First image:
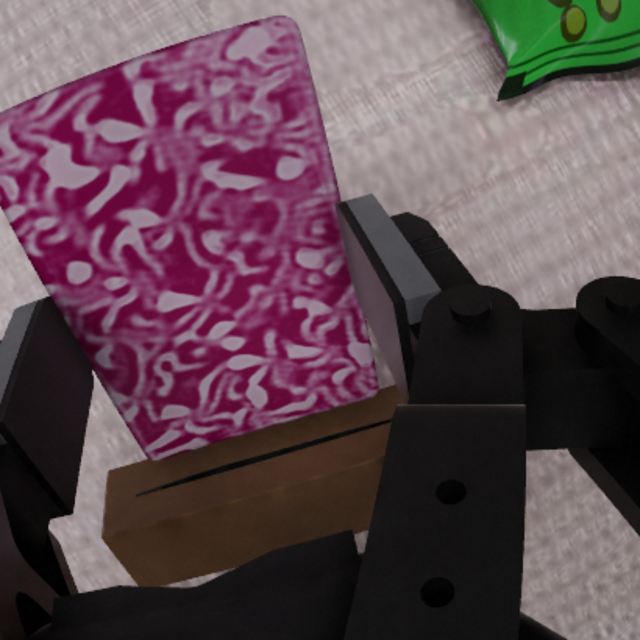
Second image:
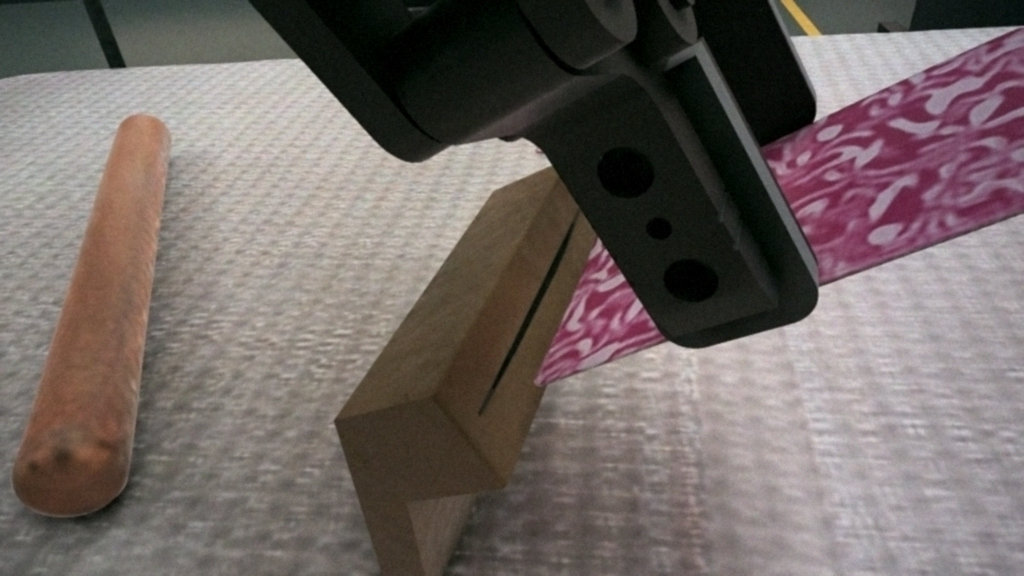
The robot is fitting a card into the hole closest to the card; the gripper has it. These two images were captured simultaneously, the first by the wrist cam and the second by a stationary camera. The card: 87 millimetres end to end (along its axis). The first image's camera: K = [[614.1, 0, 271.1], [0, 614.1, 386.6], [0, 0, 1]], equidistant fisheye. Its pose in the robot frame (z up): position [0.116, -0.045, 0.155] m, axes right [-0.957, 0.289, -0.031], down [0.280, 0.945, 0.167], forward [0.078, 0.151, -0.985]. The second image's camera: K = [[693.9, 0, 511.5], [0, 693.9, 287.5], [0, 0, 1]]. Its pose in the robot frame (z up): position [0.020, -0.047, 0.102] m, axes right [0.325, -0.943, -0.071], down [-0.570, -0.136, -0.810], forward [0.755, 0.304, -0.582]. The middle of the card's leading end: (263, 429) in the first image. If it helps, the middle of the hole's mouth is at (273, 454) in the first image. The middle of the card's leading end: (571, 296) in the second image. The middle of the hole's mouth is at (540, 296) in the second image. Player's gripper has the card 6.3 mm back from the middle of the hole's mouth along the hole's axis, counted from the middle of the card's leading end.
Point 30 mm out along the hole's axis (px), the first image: (235, 355)
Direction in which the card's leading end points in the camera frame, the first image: [0.25, 0.69, 0.68]
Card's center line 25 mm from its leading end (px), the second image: (677, 251)
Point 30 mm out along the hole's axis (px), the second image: (671, 254)
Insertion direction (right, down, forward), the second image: [-0.79, 0.27, 0.54]
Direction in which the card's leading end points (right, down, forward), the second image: [-0.74, 0.34, 0.58]
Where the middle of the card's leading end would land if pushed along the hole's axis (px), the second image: (546, 303)
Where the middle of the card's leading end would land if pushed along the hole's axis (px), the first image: (271, 447)

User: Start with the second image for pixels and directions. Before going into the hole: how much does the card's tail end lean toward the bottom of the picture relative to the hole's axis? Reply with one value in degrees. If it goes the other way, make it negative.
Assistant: -5

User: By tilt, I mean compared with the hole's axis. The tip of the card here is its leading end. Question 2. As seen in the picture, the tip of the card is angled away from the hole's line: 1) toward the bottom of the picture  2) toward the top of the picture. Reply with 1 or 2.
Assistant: 1

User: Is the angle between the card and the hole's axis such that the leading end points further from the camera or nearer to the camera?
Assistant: Further

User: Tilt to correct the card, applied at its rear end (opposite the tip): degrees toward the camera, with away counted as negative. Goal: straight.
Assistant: -3°

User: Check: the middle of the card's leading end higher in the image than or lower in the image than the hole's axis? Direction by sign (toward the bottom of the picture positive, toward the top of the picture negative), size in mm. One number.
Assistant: 2

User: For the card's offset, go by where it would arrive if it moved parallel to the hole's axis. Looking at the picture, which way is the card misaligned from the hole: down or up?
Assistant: Down

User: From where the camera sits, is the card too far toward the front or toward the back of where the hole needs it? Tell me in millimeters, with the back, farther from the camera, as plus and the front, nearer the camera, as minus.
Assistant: +2 mm

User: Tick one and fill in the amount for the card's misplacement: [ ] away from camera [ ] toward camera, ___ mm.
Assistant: Away from camera, 2 mm

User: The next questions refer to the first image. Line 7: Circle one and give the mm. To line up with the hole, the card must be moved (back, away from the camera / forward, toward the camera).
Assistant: Forward, toward the camera, 2 mm

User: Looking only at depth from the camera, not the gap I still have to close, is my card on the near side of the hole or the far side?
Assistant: It's on the far side.
